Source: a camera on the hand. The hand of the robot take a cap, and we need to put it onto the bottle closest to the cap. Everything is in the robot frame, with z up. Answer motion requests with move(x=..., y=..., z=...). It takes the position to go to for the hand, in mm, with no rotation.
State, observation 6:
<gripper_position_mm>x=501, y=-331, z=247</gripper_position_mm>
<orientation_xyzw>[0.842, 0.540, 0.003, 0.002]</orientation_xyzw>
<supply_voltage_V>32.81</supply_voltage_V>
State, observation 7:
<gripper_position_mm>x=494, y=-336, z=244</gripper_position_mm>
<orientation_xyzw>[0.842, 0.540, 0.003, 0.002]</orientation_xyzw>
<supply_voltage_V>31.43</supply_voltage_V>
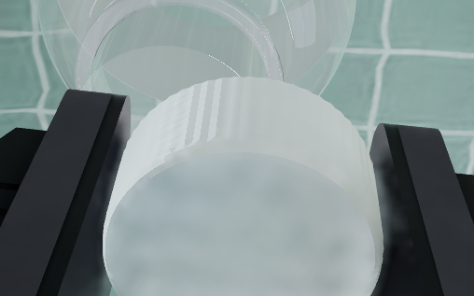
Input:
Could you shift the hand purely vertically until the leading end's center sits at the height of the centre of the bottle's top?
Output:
move(x=494, y=-336, z=230)
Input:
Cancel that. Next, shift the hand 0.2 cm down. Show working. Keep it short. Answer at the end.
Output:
Now at x=494, y=-336, z=244
Move by x=0, y=0, z=-2
x: 494 + 0 = 494
y: -336 + 0 = -336
z: 244 - 2 = 242
=> move(x=494, y=-336, z=242)
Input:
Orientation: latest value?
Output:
[0.842, 0.540, 0.003, 0.002]
